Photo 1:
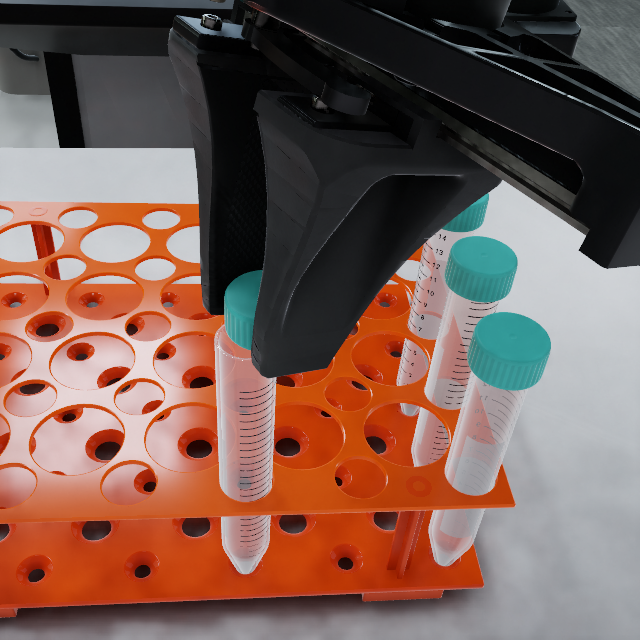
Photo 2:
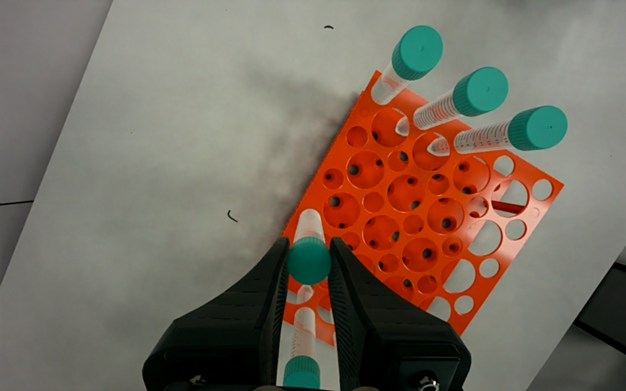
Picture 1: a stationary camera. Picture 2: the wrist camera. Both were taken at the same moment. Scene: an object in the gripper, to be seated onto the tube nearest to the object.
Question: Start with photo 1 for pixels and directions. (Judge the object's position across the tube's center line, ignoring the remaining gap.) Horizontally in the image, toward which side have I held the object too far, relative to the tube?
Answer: The right.
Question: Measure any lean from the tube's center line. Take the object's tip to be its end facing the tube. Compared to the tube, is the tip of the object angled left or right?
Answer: Right.
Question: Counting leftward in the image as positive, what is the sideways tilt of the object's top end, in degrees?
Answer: 2°
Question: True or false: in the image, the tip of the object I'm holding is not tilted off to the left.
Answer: True
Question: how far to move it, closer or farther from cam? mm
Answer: closer, 3.2 mm
